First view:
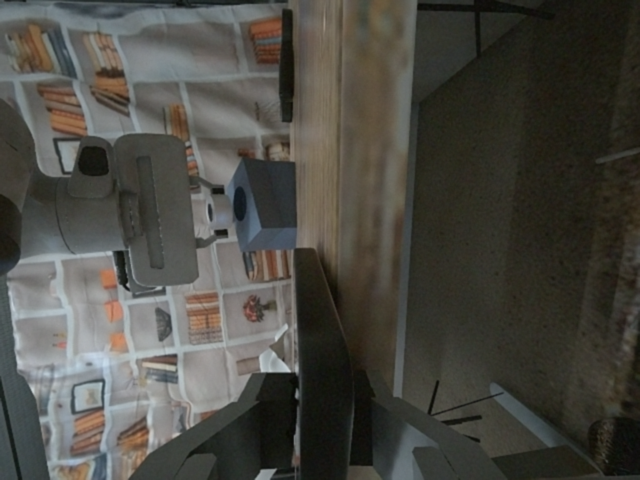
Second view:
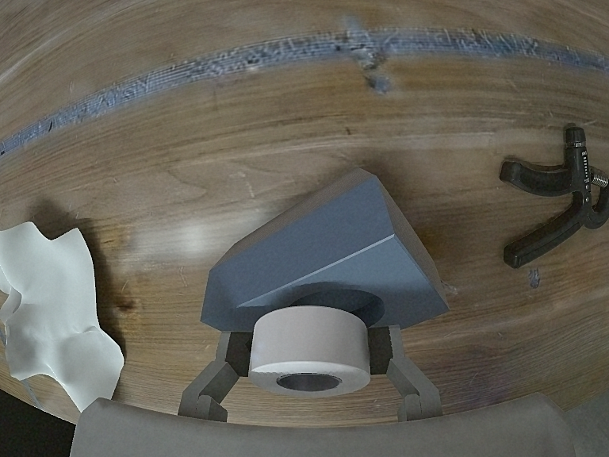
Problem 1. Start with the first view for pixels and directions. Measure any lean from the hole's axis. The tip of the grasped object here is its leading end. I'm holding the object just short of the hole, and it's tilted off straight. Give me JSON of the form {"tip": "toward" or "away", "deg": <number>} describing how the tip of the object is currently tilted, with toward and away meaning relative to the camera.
{"tip": "toward", "deg": 2}
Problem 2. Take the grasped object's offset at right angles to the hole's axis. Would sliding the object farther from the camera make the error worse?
Yes
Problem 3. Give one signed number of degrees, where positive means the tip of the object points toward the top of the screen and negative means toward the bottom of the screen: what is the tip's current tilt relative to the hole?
3
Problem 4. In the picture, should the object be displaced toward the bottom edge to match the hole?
No
